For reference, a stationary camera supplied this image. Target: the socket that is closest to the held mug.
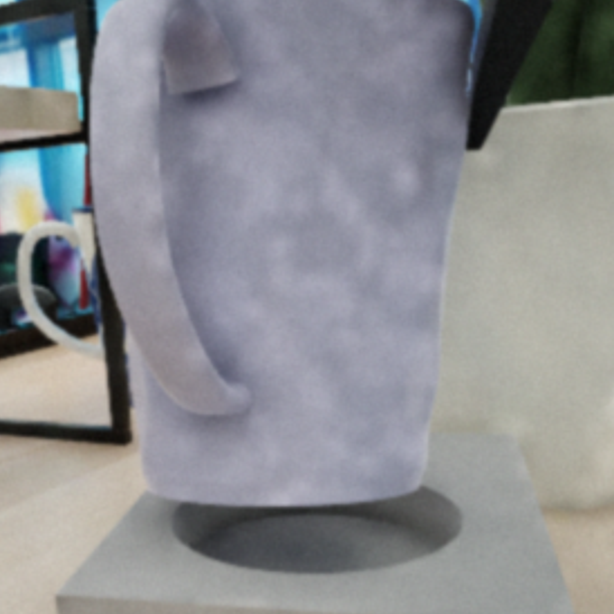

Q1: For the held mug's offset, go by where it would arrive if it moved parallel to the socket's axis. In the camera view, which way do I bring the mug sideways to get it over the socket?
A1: To the right
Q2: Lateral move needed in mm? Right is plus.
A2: 8 mm
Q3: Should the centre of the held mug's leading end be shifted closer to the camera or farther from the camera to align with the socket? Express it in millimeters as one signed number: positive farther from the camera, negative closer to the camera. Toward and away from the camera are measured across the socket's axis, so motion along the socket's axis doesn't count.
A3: -2
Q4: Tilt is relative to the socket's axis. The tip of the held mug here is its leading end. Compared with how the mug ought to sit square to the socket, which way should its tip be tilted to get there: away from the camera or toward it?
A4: Away from the camera
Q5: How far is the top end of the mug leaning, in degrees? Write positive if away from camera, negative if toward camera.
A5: +11°
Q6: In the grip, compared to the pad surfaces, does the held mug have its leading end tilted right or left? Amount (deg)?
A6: Right, 1°
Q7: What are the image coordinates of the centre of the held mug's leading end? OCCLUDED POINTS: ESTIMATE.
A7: [280, 484]
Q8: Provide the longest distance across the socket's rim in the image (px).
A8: 292 px
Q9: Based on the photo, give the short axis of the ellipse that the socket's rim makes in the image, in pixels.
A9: 103 px
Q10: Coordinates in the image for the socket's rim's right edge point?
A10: [461, 512]
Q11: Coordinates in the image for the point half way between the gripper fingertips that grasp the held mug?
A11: [449, 151]
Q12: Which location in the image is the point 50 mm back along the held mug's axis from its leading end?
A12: [280, 280]
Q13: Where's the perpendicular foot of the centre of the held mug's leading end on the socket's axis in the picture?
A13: [312, 486]
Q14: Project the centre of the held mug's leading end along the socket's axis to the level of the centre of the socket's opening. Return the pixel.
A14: [280, 512]
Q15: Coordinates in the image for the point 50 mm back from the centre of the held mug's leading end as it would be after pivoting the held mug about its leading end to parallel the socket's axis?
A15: [276, 281]
